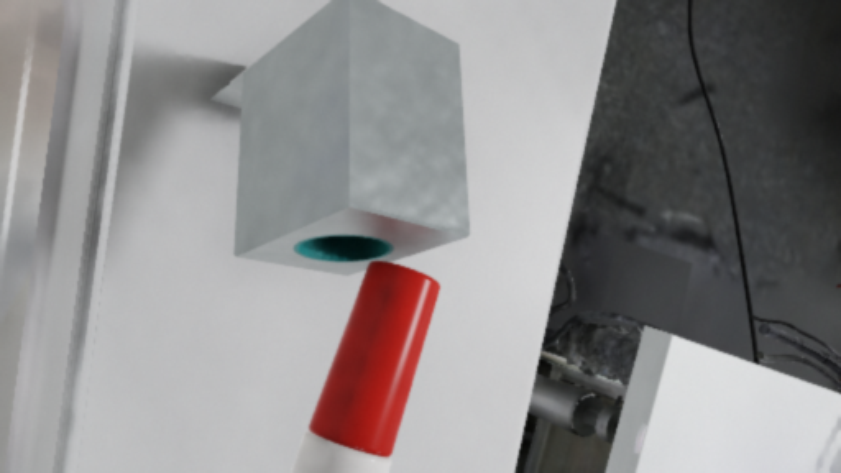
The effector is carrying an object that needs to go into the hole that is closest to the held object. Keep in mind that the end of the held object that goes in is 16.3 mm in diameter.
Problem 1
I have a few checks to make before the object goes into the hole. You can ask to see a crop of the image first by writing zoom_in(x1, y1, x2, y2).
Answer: zoom_in(200, 83, 590, 473)
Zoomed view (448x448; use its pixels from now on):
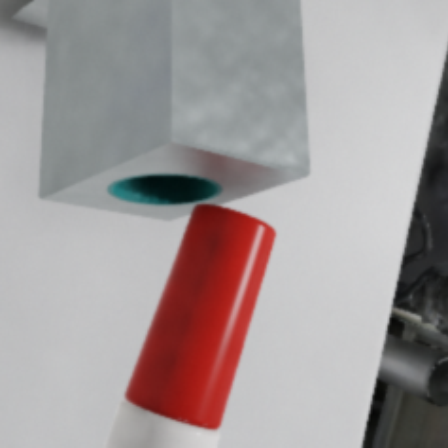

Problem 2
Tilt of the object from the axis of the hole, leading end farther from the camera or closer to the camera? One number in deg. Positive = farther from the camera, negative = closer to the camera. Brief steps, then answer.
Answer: If it were straight, the object would be seen about 76° from end-on
It's seen about 80° from end-on
Its rear end leans 80 - 76 = 4° farther from the camera, so its leading end points closer to the camera
Final answer: -4

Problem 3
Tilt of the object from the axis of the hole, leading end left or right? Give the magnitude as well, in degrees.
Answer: Right, 19°
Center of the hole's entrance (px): (165, 190)
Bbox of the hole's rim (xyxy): [112, 175, 217, 204]
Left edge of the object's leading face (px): (194, 204)
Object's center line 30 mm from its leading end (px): (180, 384)
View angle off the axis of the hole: 74°
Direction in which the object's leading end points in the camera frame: [0.30, -0.92, 0.23]
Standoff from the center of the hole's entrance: 5.3 mm
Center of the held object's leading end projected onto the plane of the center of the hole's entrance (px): (235, 189)
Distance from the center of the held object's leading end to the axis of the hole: 12.5 mm
